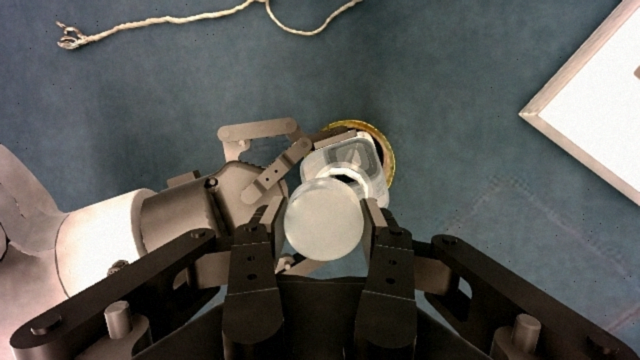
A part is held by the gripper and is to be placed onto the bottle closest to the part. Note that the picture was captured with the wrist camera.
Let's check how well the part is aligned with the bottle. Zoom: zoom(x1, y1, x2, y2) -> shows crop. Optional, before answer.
zoom(230, 140, 390, 300)
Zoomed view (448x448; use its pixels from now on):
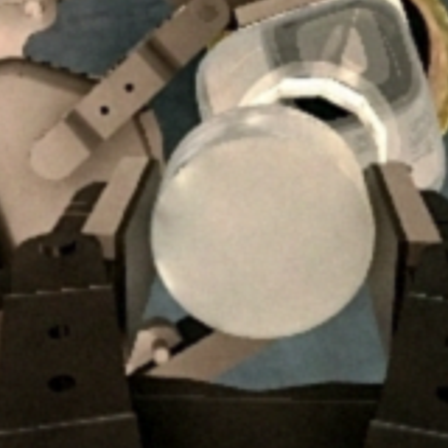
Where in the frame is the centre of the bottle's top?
[304, 169]
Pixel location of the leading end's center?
[263, 202]
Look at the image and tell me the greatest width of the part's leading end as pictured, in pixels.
205 px
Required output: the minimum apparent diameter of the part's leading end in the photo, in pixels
190 px
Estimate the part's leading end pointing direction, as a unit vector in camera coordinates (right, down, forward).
[0.03, -0.28, 0.96]
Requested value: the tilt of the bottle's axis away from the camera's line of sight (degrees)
16°
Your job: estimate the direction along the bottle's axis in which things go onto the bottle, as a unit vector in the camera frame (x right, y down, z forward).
[0.15, -0.20, 0.97]
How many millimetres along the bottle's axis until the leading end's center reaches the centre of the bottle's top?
11.9 mm
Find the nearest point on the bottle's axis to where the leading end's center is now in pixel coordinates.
[299, 185]
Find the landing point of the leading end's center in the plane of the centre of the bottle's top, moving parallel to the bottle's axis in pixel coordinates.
[270, 185]
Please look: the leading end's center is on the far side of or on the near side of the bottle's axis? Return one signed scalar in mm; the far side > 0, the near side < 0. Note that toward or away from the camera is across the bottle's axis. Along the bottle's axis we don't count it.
+6.0
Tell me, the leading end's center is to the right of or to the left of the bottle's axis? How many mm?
left, 5.4 mm
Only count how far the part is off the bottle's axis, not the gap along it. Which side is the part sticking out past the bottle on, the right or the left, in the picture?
left
